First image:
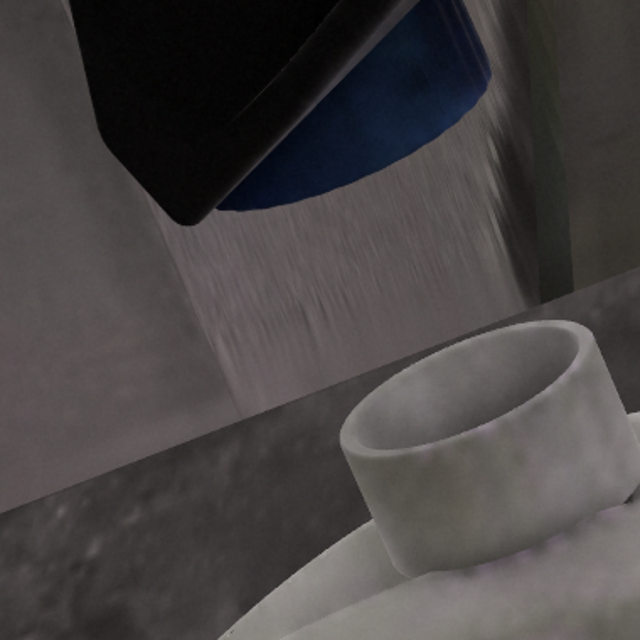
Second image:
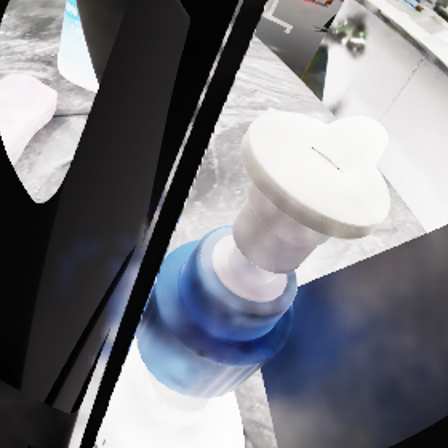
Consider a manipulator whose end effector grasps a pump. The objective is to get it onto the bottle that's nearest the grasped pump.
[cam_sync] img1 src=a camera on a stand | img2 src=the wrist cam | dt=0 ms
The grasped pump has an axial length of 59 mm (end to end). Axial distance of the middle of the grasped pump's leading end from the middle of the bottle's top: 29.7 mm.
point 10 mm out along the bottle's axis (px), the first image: (425, 295)
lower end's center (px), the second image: (197, 340)
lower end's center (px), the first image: (345, 135)
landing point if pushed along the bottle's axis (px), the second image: (166, 381)
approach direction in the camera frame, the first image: [0.38, 0.85, 0.36]
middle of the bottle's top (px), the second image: (186, 375)
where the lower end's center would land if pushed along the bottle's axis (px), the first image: (465, 411)
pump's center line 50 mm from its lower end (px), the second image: (299, 196)
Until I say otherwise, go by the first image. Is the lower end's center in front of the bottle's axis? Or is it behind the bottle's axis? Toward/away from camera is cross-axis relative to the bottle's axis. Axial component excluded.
in front
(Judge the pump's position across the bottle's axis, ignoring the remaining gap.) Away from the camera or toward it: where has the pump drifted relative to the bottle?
Toward it
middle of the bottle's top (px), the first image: (465, 386)
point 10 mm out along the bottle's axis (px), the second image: (196, 363)
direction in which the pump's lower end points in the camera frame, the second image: [-0.28, 0.52, 0.81]
